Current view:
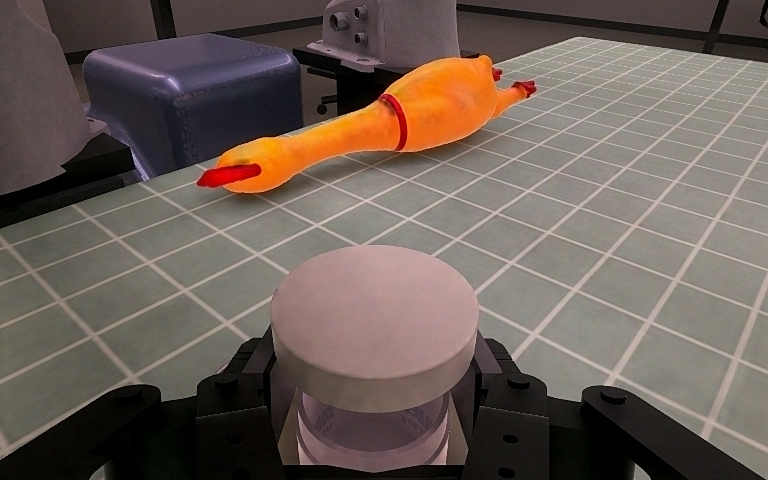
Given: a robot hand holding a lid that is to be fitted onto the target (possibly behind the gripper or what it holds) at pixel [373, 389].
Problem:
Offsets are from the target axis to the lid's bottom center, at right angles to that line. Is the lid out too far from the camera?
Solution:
No
